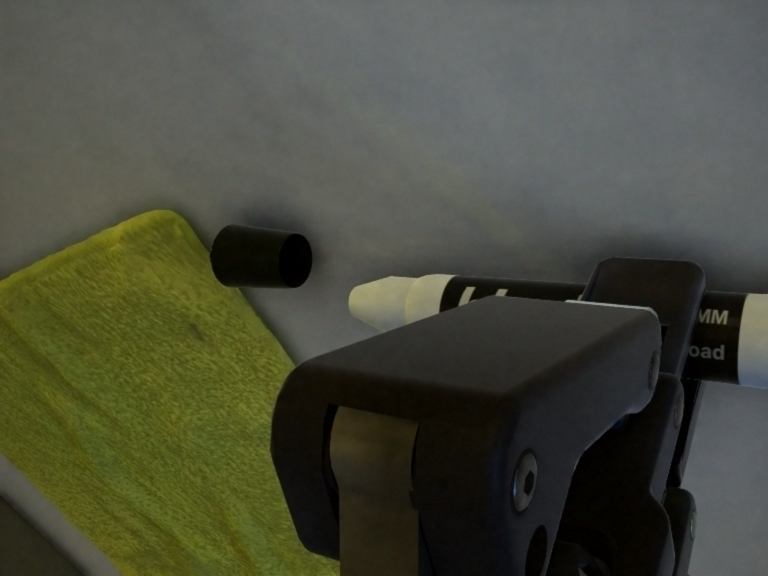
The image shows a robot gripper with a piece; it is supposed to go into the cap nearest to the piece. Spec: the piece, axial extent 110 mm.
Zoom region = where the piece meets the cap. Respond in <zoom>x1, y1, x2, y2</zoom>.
<zoom>260, 160, 480, 380</zoom>
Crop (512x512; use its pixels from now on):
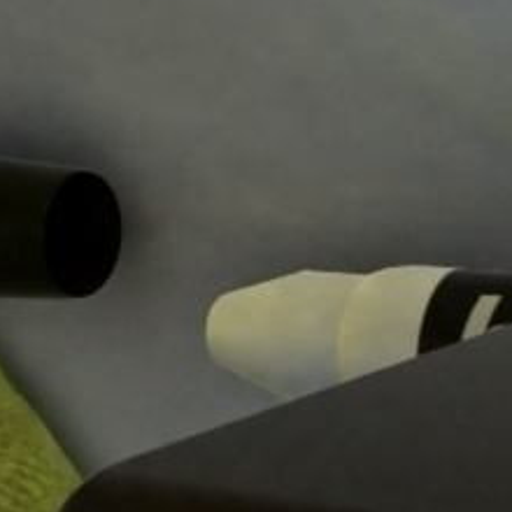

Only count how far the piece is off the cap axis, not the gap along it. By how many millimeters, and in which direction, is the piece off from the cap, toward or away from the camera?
1.3 mm away from the camera

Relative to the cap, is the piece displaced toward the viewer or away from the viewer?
Away from the viewer

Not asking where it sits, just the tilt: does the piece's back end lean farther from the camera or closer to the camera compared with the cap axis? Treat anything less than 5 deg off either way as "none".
none
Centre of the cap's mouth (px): (81, 234)
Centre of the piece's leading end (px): (226, 329)
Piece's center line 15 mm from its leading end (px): (342, 340)
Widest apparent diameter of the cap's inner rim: 125 px
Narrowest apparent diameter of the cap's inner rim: 78 px
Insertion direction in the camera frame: [-0.85, -0.08, 0.52]
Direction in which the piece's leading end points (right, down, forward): [-0.85, -0.07, 0.53]
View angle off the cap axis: 52 deg
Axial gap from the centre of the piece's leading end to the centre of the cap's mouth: 20.5 mm
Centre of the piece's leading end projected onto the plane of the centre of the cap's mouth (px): (81, 313)
